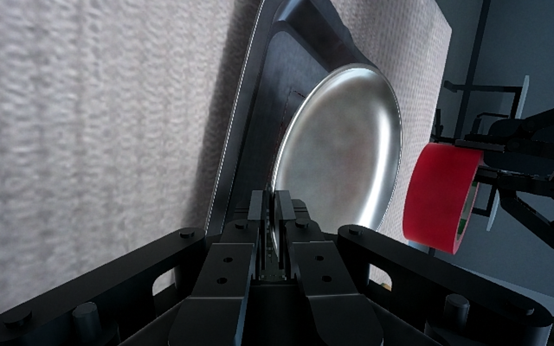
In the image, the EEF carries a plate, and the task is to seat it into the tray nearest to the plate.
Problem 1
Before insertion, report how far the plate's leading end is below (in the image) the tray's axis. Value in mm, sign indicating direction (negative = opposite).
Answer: -25.3
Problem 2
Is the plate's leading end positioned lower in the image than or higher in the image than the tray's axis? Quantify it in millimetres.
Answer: Higher, 25.3 mm
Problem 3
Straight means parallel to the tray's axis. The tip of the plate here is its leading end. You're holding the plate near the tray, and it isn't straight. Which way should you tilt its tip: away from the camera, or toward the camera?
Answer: toward
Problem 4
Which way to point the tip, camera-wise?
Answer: Toward the camera.
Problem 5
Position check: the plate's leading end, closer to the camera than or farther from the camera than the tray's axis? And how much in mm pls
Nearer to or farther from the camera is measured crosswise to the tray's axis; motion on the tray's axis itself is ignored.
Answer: Closer, 13.3 mm
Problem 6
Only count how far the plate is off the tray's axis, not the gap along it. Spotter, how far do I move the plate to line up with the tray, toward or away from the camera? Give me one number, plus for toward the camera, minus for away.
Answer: -13.3 mm
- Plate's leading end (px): [334, 175]
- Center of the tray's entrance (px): [307, 205]
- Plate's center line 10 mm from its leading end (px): [347, 178]
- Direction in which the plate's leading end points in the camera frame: [-0.70, -0.22, 0.68]
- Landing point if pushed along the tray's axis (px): [308, 168]
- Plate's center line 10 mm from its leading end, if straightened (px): [348, 178]
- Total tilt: 7 degrees
